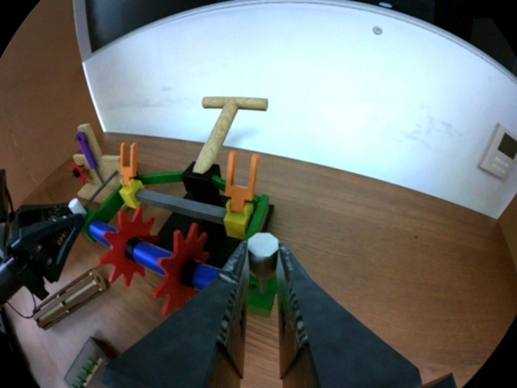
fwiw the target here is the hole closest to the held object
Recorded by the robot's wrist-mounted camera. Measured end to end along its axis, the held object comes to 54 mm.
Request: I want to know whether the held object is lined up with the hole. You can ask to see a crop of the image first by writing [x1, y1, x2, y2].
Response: [210, 240, 310, 340]
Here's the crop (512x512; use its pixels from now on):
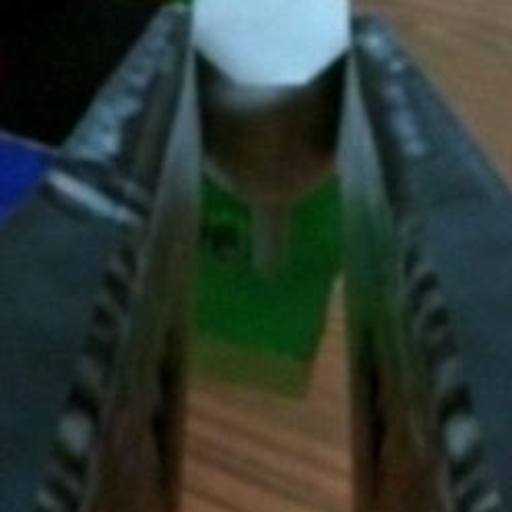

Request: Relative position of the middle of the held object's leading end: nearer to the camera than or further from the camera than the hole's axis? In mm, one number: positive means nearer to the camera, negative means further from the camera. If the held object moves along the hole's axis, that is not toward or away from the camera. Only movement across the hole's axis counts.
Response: 6.4

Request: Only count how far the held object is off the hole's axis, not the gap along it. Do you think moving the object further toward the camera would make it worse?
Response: Yes

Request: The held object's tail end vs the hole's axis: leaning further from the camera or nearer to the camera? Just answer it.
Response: Further

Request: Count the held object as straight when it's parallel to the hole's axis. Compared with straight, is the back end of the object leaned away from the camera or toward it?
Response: Away from the camera
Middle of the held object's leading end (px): (269, 272)
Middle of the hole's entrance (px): (224, 239)
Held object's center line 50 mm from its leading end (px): (271, 46)
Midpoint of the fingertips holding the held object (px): (271, 57)
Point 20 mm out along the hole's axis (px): (218, 182)
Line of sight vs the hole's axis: 21°
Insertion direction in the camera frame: [0.02, 0.73, 0.68]
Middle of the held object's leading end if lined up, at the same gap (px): (223, 230)
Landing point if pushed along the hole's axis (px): (269, 280)
